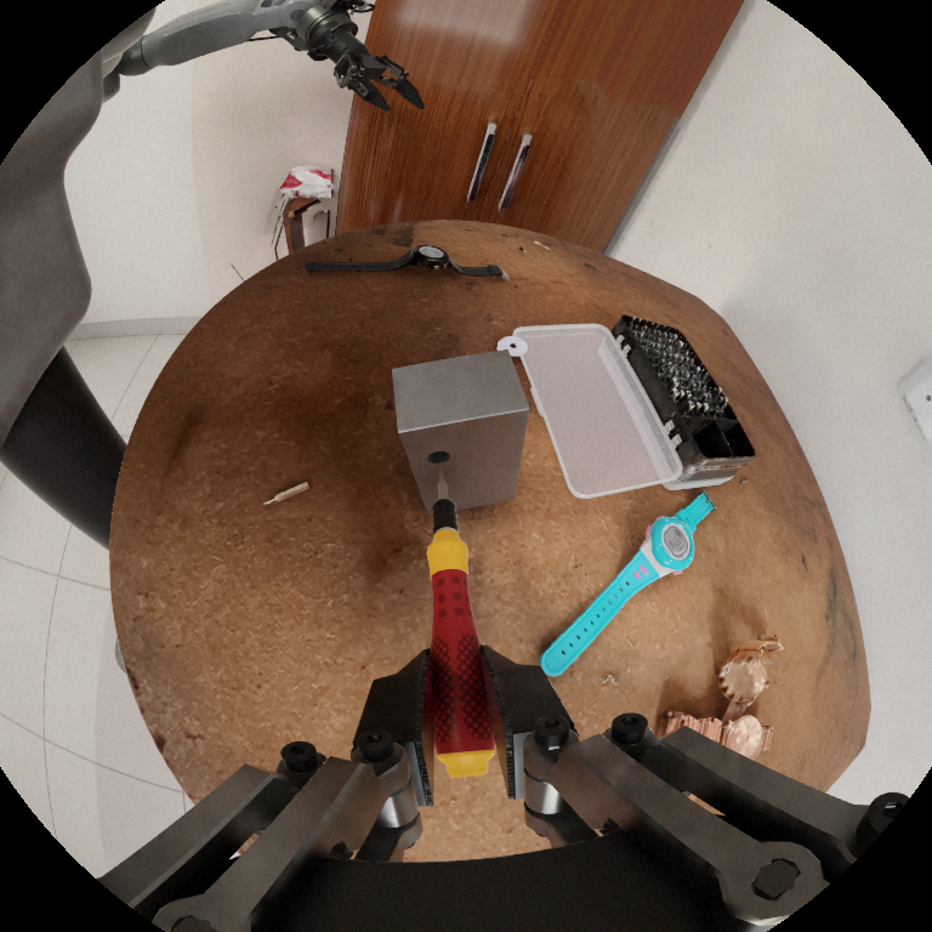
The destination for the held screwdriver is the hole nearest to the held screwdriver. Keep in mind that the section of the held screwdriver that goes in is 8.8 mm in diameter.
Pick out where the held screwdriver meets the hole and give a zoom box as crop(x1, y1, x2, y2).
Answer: crop(380, 400, 510, 530)
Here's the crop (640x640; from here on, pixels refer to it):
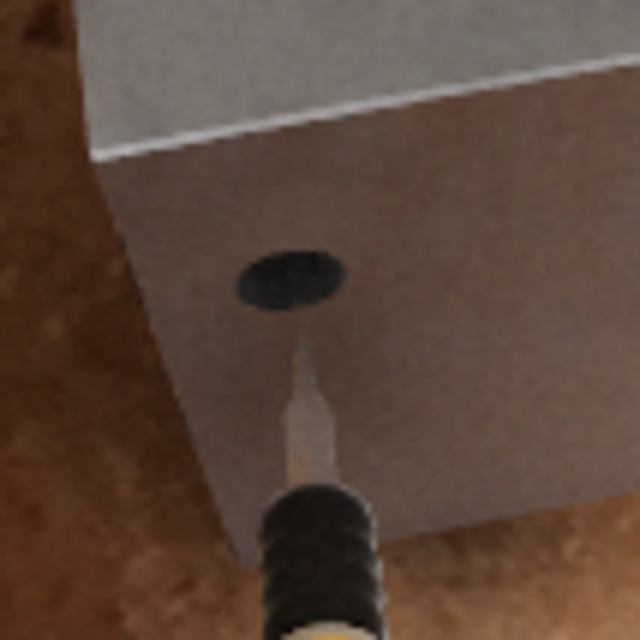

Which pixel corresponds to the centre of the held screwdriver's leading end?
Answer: (302, 343)

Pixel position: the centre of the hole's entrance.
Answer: (290, 281)

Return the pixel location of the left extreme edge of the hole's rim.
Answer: (234, 291)

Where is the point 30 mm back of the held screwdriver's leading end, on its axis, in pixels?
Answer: (322, 606)

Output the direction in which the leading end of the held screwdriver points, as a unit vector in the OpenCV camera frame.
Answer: [-0.10, -0.70, 0.70]

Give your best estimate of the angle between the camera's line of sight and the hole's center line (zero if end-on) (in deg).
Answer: 59 degrees

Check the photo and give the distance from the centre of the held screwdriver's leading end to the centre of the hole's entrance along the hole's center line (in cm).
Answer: 0.15 cm

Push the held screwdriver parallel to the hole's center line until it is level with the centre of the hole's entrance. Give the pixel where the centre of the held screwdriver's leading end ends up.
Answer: (300, 329)

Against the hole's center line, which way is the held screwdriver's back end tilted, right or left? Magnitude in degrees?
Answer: Left, 4 degrees

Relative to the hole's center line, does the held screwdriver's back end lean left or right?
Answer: Left

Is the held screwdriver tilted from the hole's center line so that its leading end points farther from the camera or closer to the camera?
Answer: Farther

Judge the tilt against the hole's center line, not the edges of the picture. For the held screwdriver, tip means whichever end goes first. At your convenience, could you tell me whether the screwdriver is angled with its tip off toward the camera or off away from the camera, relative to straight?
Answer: Away

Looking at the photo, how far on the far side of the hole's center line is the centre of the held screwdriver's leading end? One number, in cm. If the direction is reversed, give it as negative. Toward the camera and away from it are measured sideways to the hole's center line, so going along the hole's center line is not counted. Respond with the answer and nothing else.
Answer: 0.88

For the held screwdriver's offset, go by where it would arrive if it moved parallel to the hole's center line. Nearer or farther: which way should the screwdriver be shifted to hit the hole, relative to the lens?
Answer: Nearer
